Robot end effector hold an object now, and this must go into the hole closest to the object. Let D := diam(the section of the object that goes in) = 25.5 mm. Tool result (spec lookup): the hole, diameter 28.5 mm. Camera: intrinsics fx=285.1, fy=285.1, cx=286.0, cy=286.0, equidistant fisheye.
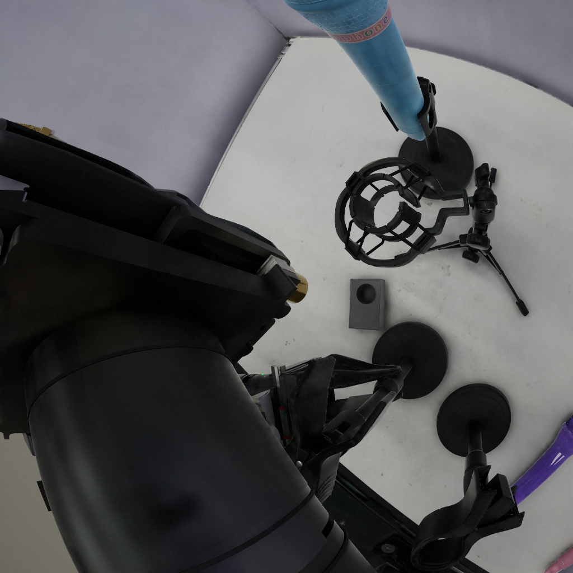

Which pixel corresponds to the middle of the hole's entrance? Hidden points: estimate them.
[366, 293]
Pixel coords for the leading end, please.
[296, 289]
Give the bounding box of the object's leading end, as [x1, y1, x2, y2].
[284, 274, 308, 303]
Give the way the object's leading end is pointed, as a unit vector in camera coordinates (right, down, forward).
[0.61, 0.25, 0.75]
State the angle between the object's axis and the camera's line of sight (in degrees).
39°
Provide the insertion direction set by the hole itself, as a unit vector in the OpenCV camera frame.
[0.56, 0.04, 0.83]
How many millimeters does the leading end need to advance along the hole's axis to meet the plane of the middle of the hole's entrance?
Unclear at this size: about 171 to 213 mm. A closer look would settle it.
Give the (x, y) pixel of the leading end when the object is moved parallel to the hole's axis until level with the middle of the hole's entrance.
[365, 292]
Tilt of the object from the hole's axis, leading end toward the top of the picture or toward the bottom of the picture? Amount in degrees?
Can't tell exactly from this view: somewhere between 17° up and 25° down. A closer look or another angle would help.
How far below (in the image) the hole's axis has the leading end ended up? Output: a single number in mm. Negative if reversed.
-1
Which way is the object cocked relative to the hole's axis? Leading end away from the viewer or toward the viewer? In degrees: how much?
Unclear from this view: probably between 32° toward and 10° away. I'd look again from closer, or from another side.
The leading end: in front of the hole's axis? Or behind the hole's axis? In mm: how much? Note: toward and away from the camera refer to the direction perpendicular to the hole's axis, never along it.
behind, 1 mm
